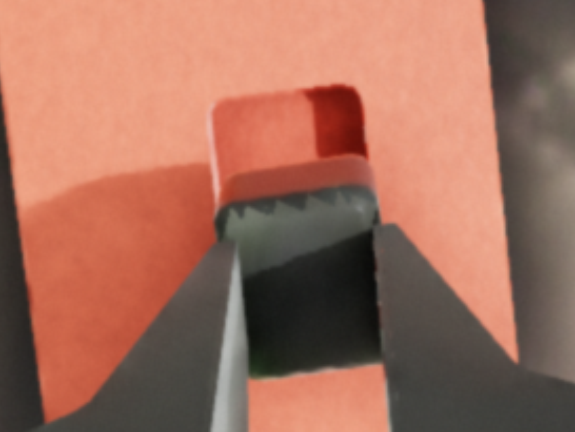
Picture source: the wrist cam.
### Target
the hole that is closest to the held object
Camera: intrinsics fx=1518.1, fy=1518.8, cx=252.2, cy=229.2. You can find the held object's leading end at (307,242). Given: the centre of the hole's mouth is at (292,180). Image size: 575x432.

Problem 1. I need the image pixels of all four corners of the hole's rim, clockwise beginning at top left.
(203,100), (360,81), (379,260), (224,277)
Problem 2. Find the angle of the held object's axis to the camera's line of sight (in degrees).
19°
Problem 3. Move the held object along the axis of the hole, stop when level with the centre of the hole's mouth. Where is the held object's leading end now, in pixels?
(309,221)
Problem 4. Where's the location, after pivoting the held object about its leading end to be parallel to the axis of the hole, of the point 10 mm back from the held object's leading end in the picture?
(306,259)
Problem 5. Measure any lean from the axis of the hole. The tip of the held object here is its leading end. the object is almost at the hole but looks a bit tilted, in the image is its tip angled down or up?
its tip is angled up.
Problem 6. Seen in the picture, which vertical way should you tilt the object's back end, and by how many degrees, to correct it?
Up, 12°
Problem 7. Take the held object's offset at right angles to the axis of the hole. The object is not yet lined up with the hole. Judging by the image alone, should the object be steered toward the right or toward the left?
Toward the left
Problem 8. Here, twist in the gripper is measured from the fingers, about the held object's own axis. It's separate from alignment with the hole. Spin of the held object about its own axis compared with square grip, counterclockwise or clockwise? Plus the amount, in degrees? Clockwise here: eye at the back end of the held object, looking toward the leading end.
Counterclockwise, 4°
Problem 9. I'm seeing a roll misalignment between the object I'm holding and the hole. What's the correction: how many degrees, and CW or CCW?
3° CW
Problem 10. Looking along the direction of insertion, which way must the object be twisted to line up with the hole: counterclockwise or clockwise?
clockwise
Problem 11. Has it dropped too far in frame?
Yes
